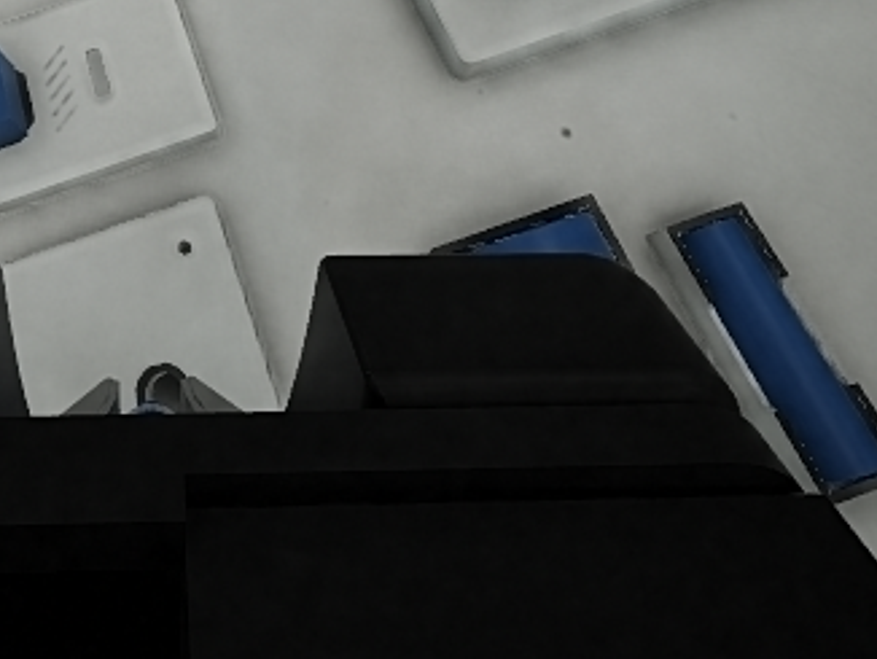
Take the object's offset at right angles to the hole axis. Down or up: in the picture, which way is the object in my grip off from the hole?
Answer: down

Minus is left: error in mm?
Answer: 1.4 mm

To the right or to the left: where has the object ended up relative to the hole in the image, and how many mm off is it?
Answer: To the right, 1.4 mm

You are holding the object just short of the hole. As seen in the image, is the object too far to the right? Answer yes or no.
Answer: Yes
